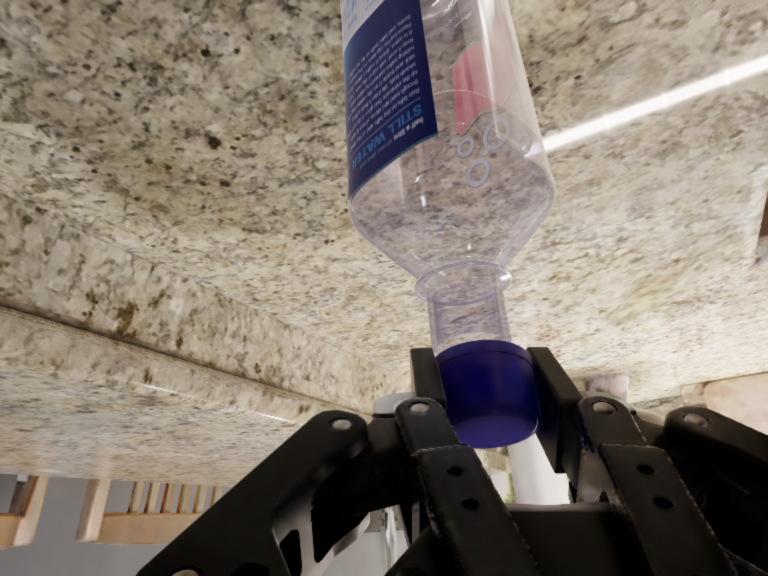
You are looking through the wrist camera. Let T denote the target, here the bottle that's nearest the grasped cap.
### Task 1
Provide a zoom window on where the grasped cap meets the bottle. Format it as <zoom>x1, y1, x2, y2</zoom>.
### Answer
<zoom>380, 300, 570, 490</zoom>
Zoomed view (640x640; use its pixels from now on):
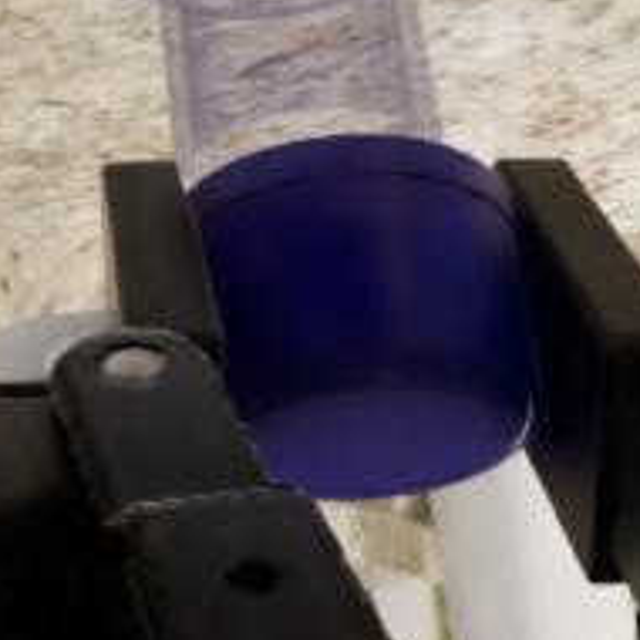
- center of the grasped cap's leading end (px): [335, 219]
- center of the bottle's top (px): [307, 150]
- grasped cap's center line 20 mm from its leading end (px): [364, 425]
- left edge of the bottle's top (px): [173, 167]
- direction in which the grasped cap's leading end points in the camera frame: [-0.01, -0.80, 0.60]
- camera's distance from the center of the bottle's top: 16.7 cm
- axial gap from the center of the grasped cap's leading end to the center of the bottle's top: 6.4 mm
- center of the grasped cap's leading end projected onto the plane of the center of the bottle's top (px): [326, 154]
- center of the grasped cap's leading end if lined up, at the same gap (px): [317, 216]
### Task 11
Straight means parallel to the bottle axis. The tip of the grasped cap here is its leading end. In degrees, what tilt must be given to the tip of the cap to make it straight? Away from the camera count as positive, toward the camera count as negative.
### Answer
-12°
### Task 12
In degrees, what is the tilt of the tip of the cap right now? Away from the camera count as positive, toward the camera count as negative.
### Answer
+12°
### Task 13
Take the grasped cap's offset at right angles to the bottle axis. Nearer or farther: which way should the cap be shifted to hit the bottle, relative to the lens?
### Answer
Nearer
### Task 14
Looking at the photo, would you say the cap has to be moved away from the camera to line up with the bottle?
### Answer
No
